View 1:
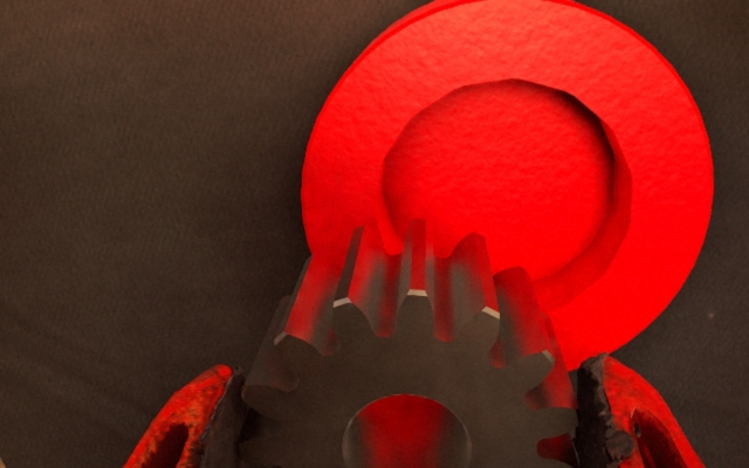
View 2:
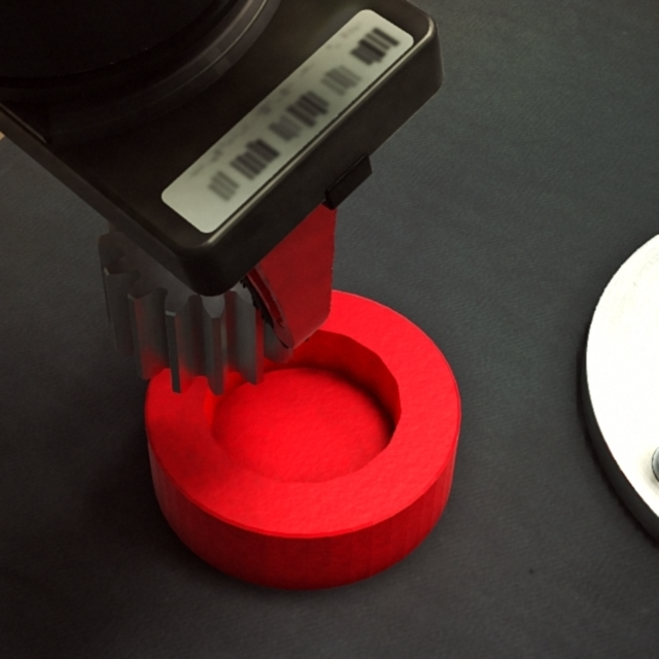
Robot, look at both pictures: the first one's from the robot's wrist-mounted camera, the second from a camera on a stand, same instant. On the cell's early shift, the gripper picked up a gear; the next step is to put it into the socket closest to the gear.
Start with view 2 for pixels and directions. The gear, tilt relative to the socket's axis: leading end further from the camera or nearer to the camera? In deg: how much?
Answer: 0.8° further

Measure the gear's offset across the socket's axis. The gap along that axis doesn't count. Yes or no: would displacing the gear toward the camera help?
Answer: Yes
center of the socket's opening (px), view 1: x=502, y=207
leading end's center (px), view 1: x=411, y=348
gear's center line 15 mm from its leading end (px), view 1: x=408, y=402
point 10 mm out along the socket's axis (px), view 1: x=506, y=225
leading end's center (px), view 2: x=208, y=319
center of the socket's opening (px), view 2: x=303, y=402
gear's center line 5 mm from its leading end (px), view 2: x=207, y=303
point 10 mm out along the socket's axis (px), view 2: x=303, y=374
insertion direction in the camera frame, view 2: [-0.02, 0.66, 0.75]
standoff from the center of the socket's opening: 27 mm
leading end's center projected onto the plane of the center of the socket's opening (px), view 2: x=214, y=396
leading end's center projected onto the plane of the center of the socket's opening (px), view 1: x=417, y=277
